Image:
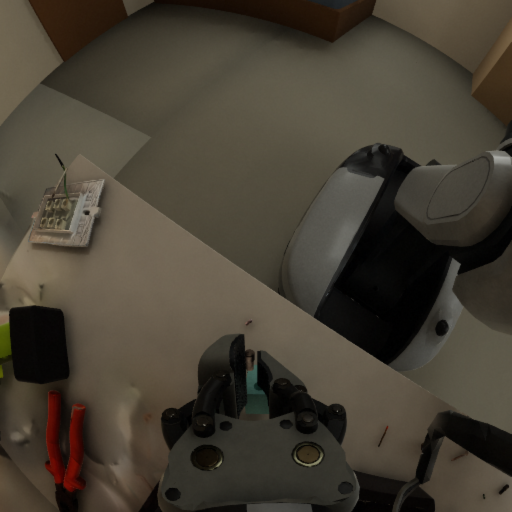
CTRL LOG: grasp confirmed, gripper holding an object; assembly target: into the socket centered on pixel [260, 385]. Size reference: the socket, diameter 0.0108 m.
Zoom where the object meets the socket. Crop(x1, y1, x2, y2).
crop(210, 310, 310, 410)
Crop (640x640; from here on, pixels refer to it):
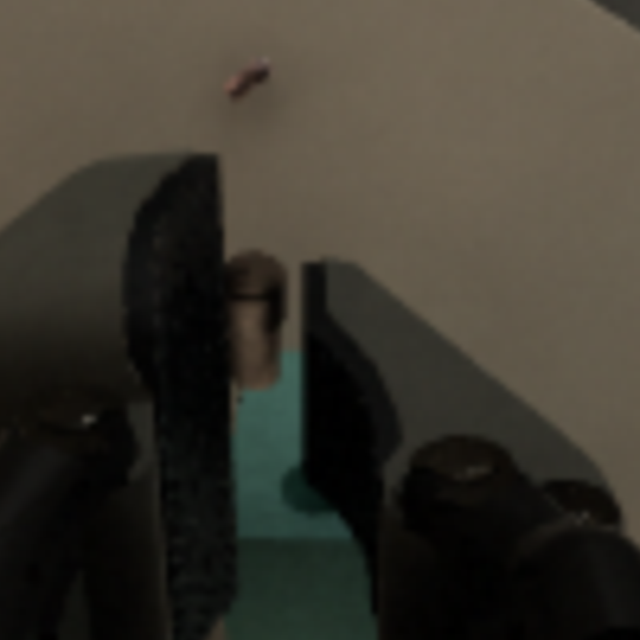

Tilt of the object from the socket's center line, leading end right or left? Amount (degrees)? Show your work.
Leading end at (255, 379)
10 mm back along its center line: (253, 310)
If it were straight, that would be at (248, 310)
The difference has a component of 5.3 px right
At about 9.07 px/mm, that's 5.3 / 9.07 = 0.6 mm
Its tail end leans asin(0.6 / 10) = 3° that way, so its leading end points left
Answer: left, 3°

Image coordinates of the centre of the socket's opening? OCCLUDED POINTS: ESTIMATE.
(325, 486)

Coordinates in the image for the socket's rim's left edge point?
(279, 490)

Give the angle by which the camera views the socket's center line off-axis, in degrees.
47°

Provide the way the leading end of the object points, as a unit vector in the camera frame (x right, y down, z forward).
[0.01, 0.97, 0.25]

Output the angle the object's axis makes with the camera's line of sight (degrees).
51°

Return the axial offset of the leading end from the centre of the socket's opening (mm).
17.6 mm

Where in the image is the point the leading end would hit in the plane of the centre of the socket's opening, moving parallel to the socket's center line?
(266, 489)

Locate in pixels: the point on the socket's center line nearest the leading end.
(316, 375)
